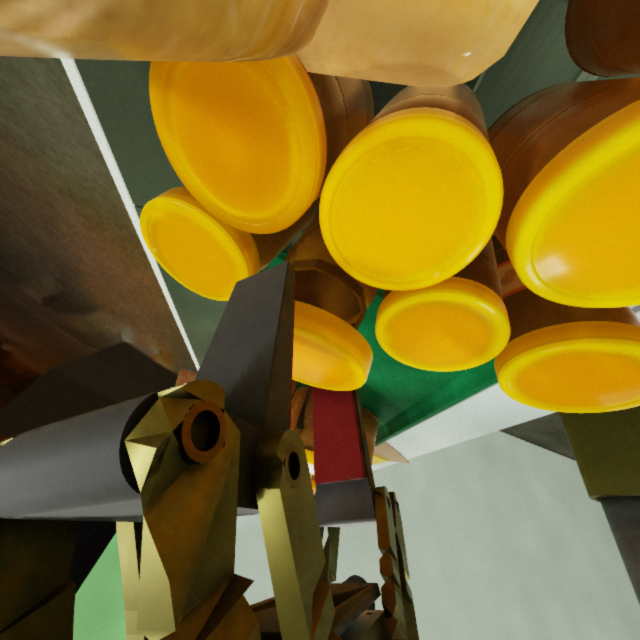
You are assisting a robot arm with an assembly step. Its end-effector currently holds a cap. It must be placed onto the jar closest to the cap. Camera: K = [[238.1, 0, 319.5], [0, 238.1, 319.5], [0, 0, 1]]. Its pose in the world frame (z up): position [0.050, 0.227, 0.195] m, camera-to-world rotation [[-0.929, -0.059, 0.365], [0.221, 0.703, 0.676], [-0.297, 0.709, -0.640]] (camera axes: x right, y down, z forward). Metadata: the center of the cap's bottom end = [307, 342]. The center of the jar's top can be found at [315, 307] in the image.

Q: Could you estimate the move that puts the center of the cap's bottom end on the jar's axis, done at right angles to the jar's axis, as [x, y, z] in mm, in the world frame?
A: [5.7, 3.8, 0.0]

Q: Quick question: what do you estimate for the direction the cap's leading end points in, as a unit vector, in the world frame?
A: [-0.07, -0.14, -0.99]

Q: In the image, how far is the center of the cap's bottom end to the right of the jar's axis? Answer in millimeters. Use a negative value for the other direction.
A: 3.0

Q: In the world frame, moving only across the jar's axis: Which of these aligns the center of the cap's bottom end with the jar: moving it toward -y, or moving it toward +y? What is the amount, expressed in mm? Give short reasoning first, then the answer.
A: Move to the right ≈ -3.0 mm, along [-0.86, 0.50, 0.00]
Move further from the camera ≈ 6.1 mm, along [0.50, 0.86, 0.00]
y: -3.0 × 0.5 + 6.1 × 0.86 = 3.7 mm
Answer: 3.7 mm +y

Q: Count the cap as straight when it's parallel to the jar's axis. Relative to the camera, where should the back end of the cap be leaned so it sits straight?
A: Toward the camera

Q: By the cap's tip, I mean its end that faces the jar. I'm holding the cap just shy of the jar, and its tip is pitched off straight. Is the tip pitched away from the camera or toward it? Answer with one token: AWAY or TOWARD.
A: TOWARD

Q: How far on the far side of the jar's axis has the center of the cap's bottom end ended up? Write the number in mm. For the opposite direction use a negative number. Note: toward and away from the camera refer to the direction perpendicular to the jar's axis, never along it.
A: -6.1

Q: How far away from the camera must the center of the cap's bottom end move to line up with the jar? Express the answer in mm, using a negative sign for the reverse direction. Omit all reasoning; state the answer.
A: 6.1

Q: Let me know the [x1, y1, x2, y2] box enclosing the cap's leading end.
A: [247, 298, 372, 372]

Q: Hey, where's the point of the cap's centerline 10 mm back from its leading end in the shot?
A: [299, 361]

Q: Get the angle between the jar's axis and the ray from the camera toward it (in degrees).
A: 48

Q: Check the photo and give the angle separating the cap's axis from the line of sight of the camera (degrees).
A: 65

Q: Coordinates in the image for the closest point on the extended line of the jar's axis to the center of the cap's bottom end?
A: [298, 346]

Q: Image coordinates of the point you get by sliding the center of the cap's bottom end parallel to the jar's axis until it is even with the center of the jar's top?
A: [324, 302]

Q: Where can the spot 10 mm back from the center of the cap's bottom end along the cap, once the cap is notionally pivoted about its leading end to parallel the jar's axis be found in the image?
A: [299, 360]

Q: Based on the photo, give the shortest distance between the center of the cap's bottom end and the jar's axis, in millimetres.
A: 6.8

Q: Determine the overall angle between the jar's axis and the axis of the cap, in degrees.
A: 9
